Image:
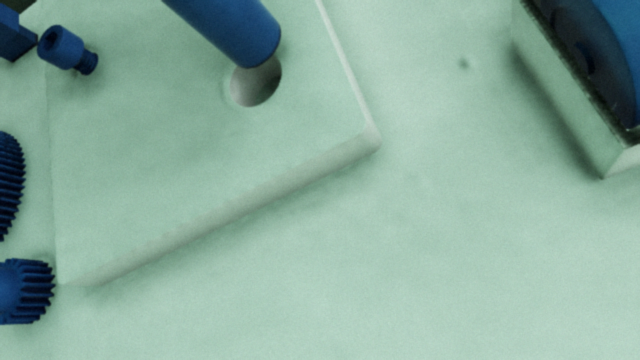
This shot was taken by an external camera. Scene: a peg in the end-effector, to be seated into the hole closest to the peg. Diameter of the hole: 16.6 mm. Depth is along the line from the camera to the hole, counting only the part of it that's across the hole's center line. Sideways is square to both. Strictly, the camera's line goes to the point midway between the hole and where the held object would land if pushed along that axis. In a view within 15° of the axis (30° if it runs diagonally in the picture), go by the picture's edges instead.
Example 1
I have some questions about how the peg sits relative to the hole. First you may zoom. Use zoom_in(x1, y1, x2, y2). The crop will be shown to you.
zoom_in(200, 0, 360, 160)
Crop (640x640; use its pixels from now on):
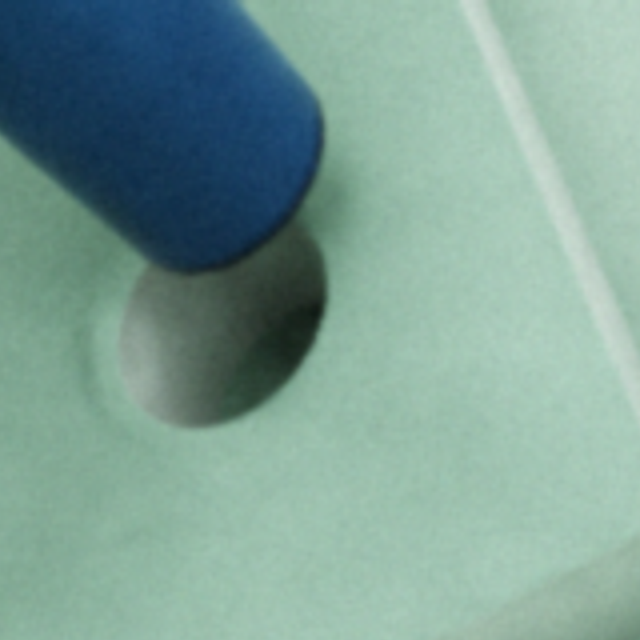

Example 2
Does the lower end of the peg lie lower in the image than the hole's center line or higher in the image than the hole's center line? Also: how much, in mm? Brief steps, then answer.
Leading end at (224, 170), hole at (218, 314)
Gap along the axis ≈ 5.7 mm
Pushed straight in, it lands at (268, 215)
Its miss has a component of 106.1 px up in the image
Scale that way ≈ 14.41 px/mm
Offset = 106.1 / 14.41 = 7.4 mm
Final answer: 7.4 mm higher

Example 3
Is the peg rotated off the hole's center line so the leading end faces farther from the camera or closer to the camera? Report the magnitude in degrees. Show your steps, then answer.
If it were straight, the peg would be seen about 46° from end-on
It's seen about 47° from end-on
Its tail end leans 47 - 46 = 1° farther from the camera, so its leading end points closer to the camera
Final answer: 1° closer

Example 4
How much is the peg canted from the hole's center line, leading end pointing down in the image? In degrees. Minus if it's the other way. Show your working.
Leading end at (224, 170)
10 mm back along its center line: (135, 81)
If it were straight, that would be at (137, 80)
The difference has a component of 2.0 px down in the image
At about 16.36 px/mm, that's 2.0 / 16.36 = 0.1 mm
Its tail end leans asin(0.1 / 10) = 1° that way, so its leading end points up in the image
Final answer: -1
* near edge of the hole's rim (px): (286, 381)
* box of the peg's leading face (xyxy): [126, 63, 328, 278]
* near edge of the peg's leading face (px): (289, 229)
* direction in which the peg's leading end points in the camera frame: [0.41, 0.26, 0.87]
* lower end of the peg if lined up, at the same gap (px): (172, 273)
